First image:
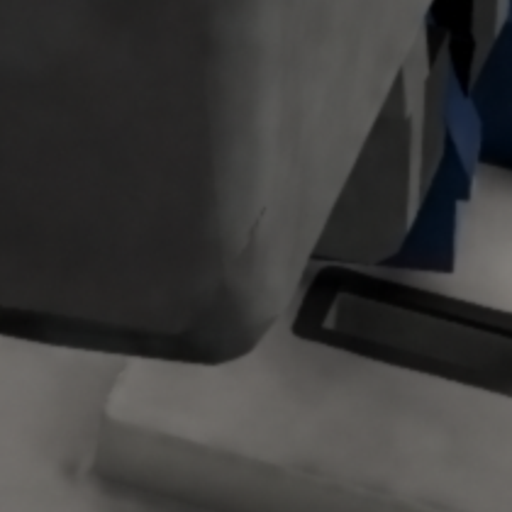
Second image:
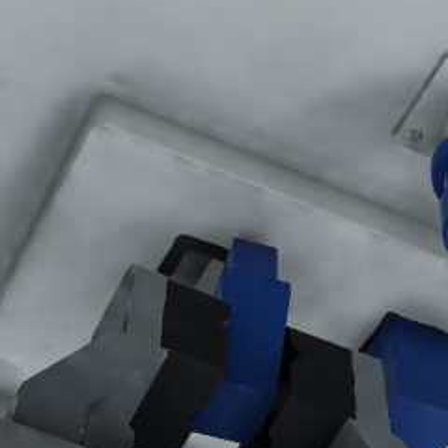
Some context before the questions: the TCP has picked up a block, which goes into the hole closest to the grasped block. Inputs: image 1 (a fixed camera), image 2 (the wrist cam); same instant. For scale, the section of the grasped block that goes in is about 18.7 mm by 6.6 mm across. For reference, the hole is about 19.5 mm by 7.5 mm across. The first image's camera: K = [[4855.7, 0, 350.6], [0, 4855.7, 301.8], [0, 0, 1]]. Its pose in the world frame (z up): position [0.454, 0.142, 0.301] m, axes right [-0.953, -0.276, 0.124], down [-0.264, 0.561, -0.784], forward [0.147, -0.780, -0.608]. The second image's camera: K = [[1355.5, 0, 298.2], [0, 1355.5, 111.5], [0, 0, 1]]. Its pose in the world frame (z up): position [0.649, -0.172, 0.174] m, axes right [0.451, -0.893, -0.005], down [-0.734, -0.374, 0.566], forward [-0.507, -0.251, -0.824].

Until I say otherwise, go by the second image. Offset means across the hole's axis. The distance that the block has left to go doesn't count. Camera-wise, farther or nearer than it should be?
Nearer
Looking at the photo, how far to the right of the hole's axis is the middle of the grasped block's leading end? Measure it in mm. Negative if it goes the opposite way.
8.0
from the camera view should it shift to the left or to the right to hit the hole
to the left
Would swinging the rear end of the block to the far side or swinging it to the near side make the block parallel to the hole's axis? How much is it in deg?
6° to the far side
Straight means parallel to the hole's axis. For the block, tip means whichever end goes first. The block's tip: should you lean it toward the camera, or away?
toward
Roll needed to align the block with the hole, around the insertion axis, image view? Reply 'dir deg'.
cw 9
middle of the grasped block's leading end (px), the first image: (360, 243)
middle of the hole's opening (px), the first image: (426, 331)
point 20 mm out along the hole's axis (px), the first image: (455, 163)
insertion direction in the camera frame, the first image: [-0.12, 0.78, 0.61]
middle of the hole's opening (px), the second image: (184, 300)
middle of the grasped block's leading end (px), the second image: (237, 291)
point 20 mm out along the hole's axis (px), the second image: (173, 396)
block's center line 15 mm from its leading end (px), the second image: (234, 356)
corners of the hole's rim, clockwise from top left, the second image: (187, 248), (233, 265), (180, 349), (137, 333)
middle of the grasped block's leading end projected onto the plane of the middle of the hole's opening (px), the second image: (238, 273)
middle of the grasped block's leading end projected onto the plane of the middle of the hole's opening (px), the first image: (354, 277)
